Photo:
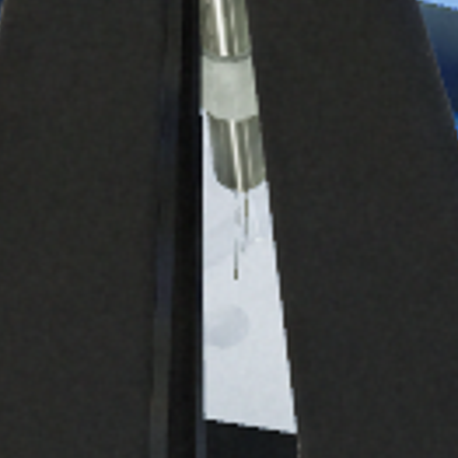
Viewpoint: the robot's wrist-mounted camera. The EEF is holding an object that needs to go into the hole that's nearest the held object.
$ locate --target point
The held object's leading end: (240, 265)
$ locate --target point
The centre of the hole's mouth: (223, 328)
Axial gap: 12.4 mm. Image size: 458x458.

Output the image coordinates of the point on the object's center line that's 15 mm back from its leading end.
(227, 136)
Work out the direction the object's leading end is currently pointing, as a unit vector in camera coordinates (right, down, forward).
[0.04, 0.60, 0.80]
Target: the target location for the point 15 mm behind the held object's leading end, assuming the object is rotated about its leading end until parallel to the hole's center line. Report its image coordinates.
(221, 133)
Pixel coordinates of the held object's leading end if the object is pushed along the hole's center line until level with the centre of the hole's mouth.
(254, 360)
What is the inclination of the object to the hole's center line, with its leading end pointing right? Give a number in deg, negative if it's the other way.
-1.2
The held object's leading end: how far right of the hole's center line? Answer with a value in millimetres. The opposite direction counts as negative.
1.7
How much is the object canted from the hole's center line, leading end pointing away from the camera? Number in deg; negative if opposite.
1.1
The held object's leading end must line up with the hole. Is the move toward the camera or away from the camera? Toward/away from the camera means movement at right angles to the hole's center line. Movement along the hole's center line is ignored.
away
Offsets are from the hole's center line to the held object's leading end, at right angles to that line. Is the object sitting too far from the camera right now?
No
